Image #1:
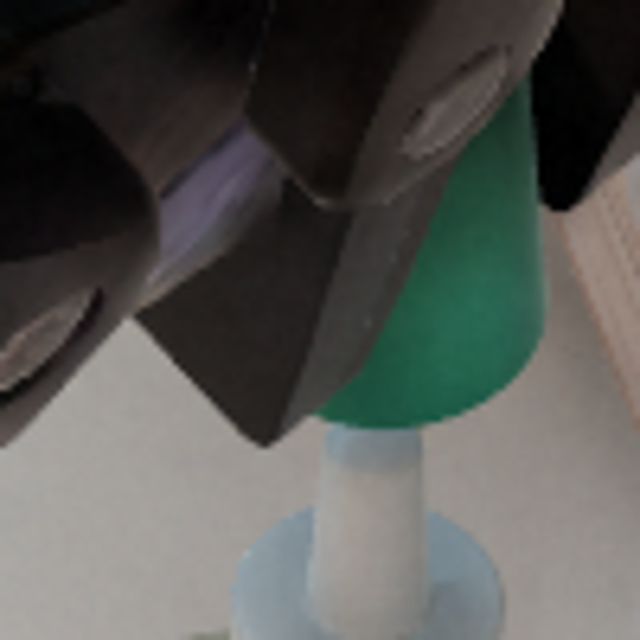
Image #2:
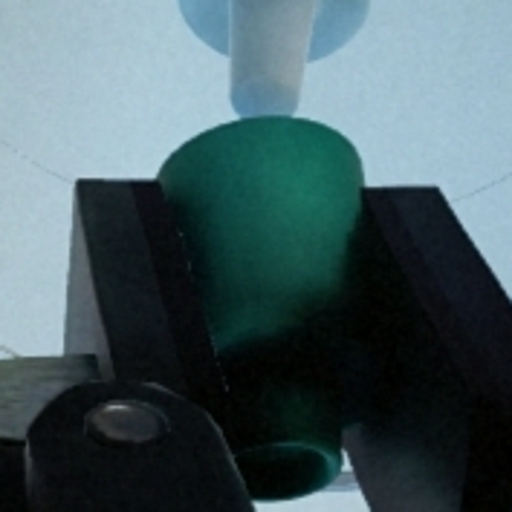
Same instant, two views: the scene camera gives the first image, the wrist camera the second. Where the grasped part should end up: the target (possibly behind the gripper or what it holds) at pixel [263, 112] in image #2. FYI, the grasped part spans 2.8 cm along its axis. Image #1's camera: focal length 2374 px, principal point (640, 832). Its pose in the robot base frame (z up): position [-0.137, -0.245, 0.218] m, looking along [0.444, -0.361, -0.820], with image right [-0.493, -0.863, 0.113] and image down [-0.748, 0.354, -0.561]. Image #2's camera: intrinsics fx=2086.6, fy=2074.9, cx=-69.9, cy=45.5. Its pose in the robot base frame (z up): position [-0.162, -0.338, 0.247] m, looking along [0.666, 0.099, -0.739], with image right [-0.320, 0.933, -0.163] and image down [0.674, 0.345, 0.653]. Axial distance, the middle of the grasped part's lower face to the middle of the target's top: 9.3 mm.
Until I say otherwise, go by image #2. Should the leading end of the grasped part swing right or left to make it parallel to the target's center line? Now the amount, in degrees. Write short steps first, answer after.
Leading end at (255, 174)
20 mm back along its center line: (269, 385)
If it were straight, that would be at (242, 357)
The difference has a component of 28.8 px right
At about 13.3 px/mm, that's 28.8 / 13.3 = 2.2 mm
Its tail end leans asin(2.2 / 20) = 6° that way, so its leading end points left
Answer: right, 6 degrees
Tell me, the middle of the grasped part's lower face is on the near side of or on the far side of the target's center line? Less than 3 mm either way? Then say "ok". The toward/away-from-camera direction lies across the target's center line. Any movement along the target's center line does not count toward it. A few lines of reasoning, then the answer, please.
Image #2: leading end at (255, 174), target at (263, 112)
Image #1: leading end at (401, 322), target at (373, 427)
Let g be the gap along the axis, d the offset away from image #2's camera, and s the offset to the right in image #2
s ≈ -0.4 mm
In image #2 it looks 5.2 mm out along the axis: 0.68 g + 0.73 d = 5.2
In image #1 it looks 1.4 mm across the axis (right is positive): -0.76 d - 0.65 s = 1.4
Solving: g = 9.3 mm, d = -1.5 mm
Answer: ok
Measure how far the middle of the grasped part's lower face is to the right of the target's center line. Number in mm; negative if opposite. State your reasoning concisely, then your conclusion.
Leading end at (255, 174), target at (263, 112)
Gap along the axis ≈ 9.3 mm
Pushed straight on, it lands at (260, 99)
Its miss has a component of 4.5 px left
Scale that way ≈ 11.73 px/mm
Offset = 4.5 / 11.73 = 0.4 mm
Answer: -0.4
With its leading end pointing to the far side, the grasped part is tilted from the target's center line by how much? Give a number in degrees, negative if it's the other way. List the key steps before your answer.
If it were straight, the grasped part would be seen about 44° from end-on
It's seen about 54° from end-on
Its tail end leans 54 - 44 = 10° to the far side, so its leading end points to the near side
Answer: -10
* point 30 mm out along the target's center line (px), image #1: (386, 3)
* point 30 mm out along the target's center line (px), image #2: (246, 378)
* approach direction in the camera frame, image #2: [0.16, -0.65, 0.74]
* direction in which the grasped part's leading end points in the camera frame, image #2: [0.04, -0.77, 0.63]
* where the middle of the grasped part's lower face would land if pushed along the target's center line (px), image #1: (397, 436)
